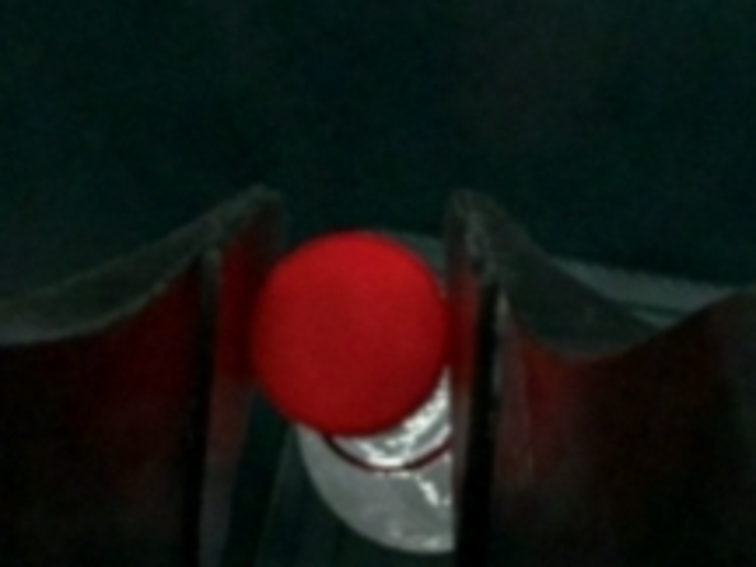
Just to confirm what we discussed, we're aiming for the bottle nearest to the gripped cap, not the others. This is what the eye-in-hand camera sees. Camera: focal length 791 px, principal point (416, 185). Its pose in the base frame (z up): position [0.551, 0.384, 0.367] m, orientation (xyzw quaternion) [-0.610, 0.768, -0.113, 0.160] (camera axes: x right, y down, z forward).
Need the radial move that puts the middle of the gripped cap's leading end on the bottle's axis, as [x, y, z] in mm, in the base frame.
[-5.5, -2.4, 0.0]
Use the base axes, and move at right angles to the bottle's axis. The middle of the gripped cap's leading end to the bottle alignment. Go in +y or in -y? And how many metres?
0.002 m -y
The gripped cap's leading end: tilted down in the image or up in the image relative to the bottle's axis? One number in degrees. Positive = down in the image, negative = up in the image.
-4
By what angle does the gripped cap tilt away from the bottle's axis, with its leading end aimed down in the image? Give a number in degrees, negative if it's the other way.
-4
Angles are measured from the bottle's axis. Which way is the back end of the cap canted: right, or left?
It's canted right.
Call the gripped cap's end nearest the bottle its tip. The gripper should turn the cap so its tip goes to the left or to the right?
So the tip goes to the right.
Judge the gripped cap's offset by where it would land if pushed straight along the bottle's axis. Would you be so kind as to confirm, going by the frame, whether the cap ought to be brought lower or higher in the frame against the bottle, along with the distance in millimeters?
Lower, 5 mm
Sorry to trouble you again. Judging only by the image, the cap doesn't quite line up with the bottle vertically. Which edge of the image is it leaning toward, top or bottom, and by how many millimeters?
Top, 5 mm
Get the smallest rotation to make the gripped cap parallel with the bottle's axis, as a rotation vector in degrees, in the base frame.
[-5, 5, 0]
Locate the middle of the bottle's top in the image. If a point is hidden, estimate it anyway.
(379, 373)
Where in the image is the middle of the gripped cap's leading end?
(356, 341)
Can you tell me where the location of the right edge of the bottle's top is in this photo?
(452, 372)
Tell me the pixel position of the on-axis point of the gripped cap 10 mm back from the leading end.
(350, 333)
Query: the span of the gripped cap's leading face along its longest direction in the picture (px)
192
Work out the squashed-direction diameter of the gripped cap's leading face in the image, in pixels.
186
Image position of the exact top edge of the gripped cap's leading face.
(358, 249)
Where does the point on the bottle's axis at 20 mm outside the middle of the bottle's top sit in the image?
(358, 353)
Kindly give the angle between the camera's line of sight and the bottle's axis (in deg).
12
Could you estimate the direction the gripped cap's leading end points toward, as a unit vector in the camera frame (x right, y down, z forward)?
[0.01, 0.31, 0.95]
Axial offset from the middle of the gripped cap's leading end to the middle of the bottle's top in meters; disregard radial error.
Unclear when looking along the axis: about 0.000 to 0.014 m. A side view would settle it.
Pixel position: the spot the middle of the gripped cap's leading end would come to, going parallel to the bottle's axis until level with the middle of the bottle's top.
(359, 344)
